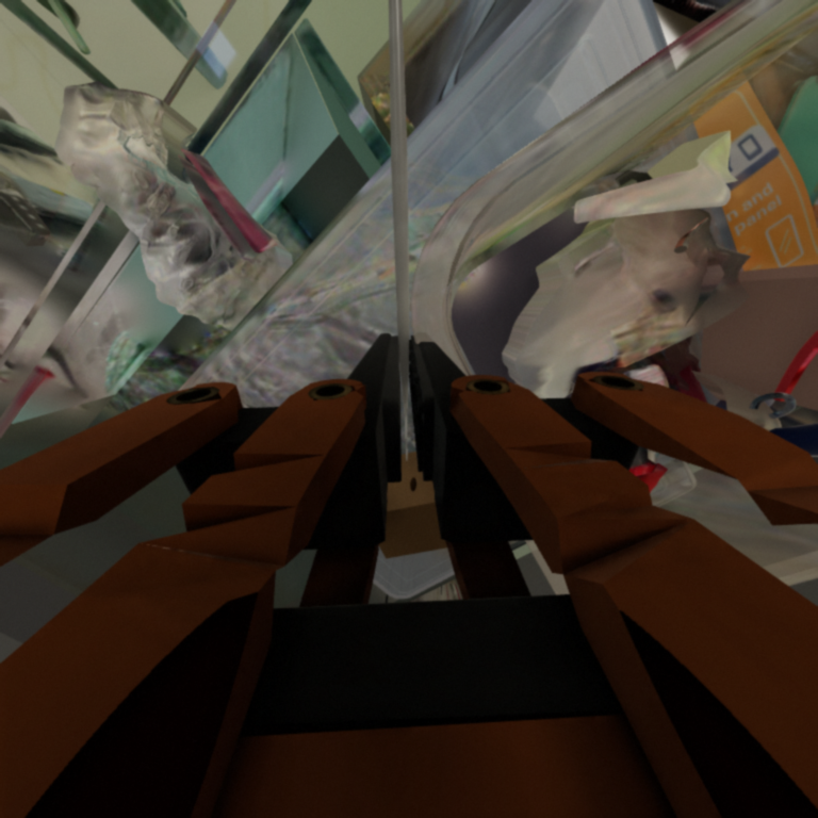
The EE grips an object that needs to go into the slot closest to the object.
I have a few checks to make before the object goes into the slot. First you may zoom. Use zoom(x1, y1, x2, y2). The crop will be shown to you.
zoom(350, 400, 460, 510)
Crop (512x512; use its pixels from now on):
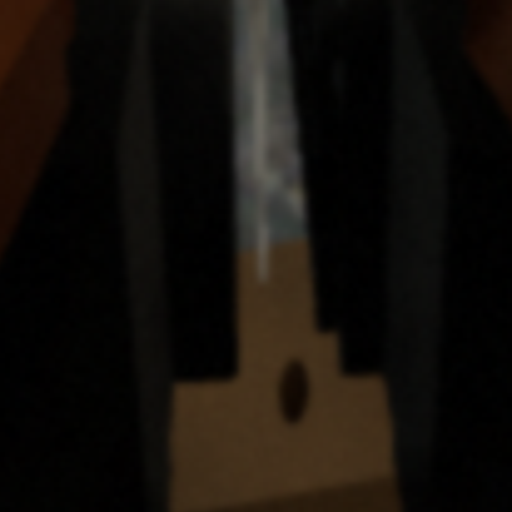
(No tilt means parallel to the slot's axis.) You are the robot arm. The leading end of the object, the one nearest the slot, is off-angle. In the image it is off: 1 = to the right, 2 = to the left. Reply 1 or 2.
2
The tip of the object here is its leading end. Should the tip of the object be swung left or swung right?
It should be swung right.
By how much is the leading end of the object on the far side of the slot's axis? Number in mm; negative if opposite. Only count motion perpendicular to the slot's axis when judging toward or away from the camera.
2
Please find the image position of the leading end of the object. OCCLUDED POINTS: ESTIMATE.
(263, 285)
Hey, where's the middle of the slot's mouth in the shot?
(293, 391)
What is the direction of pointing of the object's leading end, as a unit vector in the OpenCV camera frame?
[0.01, 0.82, 0.57]
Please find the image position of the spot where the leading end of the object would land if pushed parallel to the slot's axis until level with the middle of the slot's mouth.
(292, 375)
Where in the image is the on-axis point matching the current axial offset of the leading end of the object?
(264, 301)
